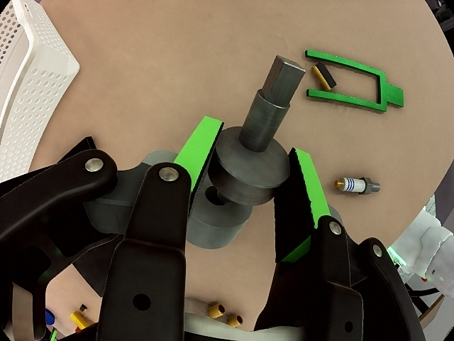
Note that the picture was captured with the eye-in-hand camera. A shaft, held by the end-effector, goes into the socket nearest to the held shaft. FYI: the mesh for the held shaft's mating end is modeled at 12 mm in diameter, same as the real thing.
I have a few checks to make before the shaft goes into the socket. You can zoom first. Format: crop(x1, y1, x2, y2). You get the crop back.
crop(180, 120, 280, 220)
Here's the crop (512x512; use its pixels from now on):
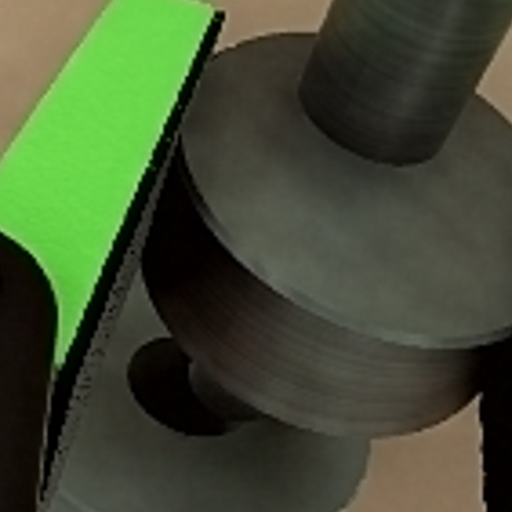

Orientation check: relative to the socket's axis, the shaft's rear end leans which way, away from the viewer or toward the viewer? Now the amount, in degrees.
10 degrees toward

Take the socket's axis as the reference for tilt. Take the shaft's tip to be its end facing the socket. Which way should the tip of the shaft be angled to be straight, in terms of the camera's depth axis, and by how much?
Toward the camera, 10°

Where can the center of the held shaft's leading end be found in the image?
(235, 381)

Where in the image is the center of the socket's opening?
(191, 384)

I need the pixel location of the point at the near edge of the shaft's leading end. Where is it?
(219, 419)

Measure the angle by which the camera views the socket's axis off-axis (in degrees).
45

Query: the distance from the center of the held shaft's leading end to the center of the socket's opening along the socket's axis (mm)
2.6

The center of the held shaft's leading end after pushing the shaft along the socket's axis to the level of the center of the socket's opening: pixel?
(229, 395)

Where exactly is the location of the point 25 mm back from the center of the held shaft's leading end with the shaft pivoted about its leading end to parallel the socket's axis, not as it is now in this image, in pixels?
(310, 225)
